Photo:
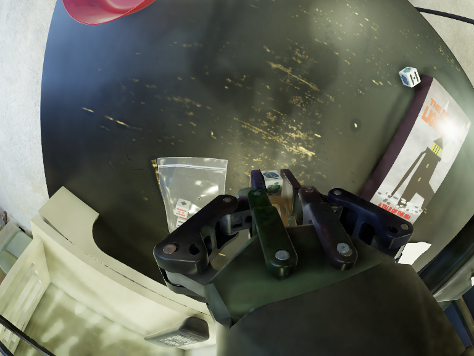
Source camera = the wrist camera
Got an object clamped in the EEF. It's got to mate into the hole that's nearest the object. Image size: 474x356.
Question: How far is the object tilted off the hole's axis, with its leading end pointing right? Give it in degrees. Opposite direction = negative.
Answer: -0.2
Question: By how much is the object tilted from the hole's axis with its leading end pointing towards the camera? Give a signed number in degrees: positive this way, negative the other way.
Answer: 0.1
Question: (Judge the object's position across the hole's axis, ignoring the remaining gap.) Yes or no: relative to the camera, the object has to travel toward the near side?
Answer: Yes
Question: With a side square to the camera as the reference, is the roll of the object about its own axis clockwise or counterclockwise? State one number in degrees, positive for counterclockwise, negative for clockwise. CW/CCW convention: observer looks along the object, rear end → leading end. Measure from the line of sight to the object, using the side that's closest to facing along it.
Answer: 21.8
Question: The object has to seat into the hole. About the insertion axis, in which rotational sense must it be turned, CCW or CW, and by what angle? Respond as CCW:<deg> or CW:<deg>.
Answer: CW:13.2
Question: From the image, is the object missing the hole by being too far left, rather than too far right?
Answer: Yes
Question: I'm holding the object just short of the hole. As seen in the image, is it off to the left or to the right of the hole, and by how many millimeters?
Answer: To the left, 2 mm
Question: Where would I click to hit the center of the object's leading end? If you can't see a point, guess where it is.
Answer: (269, 191)
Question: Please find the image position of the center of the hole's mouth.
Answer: (268, 211)
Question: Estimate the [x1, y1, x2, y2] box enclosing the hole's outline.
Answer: [256, 203, 281, 219]
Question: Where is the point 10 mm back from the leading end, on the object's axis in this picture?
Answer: (270, 181)
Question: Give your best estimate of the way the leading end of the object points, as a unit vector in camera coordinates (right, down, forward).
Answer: [-0.03, 0.85, 0.52]
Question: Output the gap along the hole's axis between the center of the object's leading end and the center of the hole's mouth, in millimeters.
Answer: 17
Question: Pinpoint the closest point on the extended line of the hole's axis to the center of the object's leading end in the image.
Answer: (271, 194)
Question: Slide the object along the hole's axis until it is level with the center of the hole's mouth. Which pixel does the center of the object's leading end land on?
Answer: (266, 207)
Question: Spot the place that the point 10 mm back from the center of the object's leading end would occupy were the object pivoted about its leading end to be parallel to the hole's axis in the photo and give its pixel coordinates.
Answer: (270, 181)
